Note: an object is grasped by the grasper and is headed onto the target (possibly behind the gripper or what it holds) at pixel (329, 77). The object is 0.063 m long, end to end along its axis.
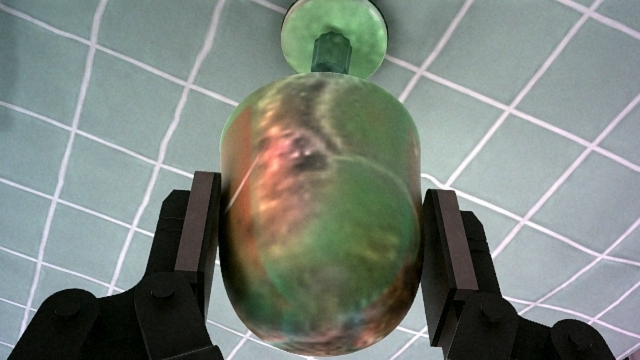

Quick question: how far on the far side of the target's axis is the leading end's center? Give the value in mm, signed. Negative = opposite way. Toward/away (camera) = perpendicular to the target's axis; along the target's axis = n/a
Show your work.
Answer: Leading end at (320, 153), target at (329, 77)
Gap along the axis ≈ 36.1 mm
Pushed straight on, it lands at (329, 86)
Its miss has a component of 8.4 px farther from the camera
Scale that way ≈ 2.47 px/mm
Offset = 8.4 / 2.47 = 3.4 mm
Final answer: 3.4
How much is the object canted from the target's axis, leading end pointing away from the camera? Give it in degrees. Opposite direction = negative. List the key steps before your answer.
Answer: If it were straight, the object would be seen about 40° from end-on
It's seen about 41° from end-on
Its tail end leans 41 - 40 = 1° farther from the camera, so its leading end points closer to the camera
Final answer: -1
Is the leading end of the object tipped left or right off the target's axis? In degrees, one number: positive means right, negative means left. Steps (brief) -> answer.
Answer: Leading end at (320, 153)
50 mm back along its center line: (321, 283)
If it were straight, that would be at (303, 279)
The difference has a component of 18.6 px right
At about 3.99 px/mm, that's 18.6 / 3.99 = 4.7 mm
Its tail end leans asin(4.7 / 50) = 5° that way, so its leading end points left
Final answer: -5
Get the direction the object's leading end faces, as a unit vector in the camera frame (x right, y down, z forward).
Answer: [0.00, -0.68, 0.73]
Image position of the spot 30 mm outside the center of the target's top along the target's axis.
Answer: (321, 131)
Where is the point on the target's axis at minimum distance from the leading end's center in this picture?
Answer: (319, 144)
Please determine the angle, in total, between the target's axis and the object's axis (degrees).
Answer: 5°
